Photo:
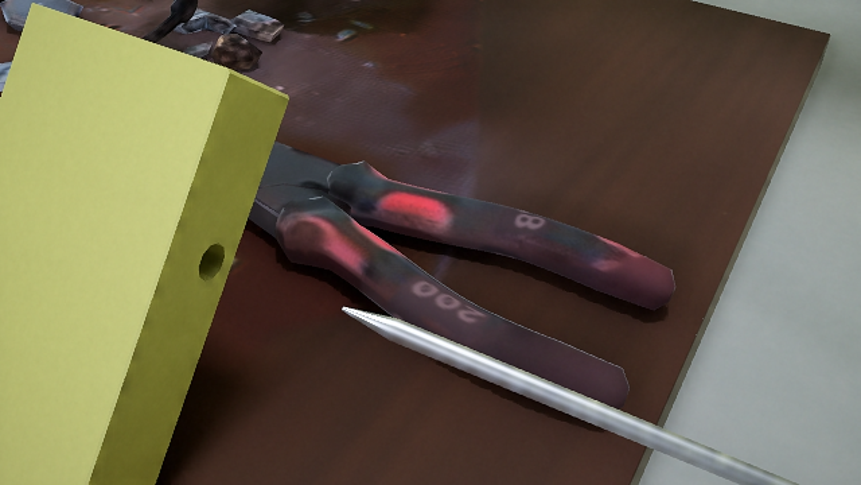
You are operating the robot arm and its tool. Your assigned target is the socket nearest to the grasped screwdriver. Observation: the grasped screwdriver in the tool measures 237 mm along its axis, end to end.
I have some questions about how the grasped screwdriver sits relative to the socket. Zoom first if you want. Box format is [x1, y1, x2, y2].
[160, 105, 540, 485]
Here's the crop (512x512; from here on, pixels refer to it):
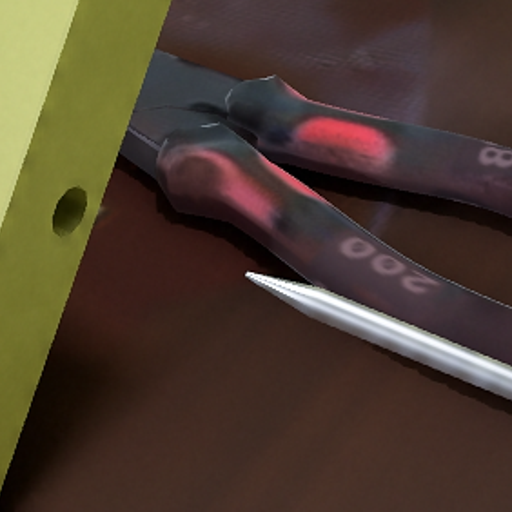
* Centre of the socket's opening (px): [69, 211]
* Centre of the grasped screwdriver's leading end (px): [246, 274]
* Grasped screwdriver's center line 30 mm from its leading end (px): [437, 353]
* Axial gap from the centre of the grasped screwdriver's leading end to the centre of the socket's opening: 31.5 mm
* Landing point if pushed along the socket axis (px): [71, 200]
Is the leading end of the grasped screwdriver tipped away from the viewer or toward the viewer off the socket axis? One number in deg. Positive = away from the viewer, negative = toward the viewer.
-21
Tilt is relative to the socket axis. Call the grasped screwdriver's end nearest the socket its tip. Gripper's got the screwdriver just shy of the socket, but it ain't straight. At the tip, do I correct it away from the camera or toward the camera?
Away
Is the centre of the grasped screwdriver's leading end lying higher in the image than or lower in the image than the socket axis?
Higher
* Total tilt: 21°
